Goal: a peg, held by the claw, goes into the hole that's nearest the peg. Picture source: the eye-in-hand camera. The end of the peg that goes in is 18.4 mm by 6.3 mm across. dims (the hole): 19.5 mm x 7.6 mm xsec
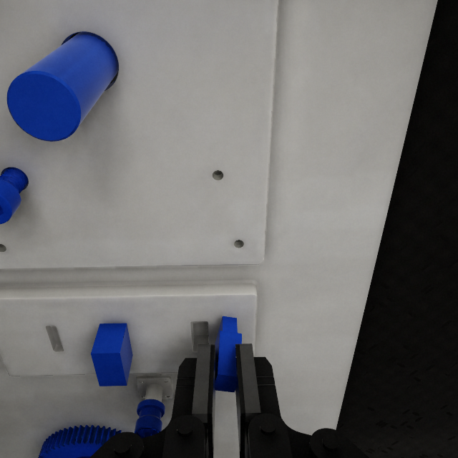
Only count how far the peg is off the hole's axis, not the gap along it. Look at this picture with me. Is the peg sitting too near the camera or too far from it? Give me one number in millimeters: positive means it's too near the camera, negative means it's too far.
+5 mm
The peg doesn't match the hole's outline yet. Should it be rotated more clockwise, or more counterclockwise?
It should be rotated more counterclockwise.
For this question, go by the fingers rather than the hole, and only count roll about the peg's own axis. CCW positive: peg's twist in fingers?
-12°
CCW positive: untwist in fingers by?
+12°
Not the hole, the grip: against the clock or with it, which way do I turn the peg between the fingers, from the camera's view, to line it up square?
against
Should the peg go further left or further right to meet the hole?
left
